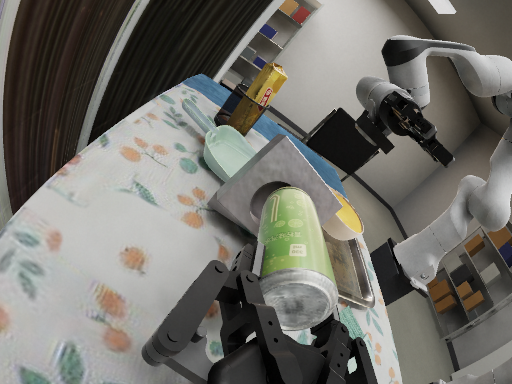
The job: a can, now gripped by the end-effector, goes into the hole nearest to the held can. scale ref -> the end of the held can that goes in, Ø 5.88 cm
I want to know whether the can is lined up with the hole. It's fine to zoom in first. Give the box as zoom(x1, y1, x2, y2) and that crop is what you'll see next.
zoom(190, 130, 440, 380)
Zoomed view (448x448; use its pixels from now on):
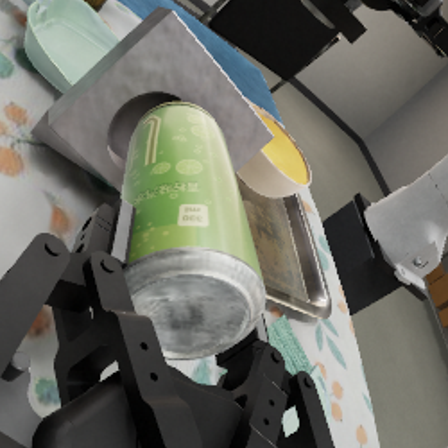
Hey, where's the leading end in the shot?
(176, 143)
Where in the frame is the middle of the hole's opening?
(153, 137)
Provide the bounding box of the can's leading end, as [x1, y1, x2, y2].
[132, 101, 220, 181]
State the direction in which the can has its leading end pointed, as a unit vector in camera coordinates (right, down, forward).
[0.10, -0.36, 0.93]
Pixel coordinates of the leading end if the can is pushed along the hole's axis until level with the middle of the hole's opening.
(172, 137)
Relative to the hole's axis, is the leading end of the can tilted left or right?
Right
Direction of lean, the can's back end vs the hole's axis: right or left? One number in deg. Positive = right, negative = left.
-14.1
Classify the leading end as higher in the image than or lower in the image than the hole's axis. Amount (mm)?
Lower, 1.1 mm
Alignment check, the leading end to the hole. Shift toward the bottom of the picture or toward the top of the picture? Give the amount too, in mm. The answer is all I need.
Up, 1.1 mm
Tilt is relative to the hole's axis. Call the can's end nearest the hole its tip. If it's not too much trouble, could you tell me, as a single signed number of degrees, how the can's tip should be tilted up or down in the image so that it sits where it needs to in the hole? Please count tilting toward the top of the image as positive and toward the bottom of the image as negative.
-3.4°
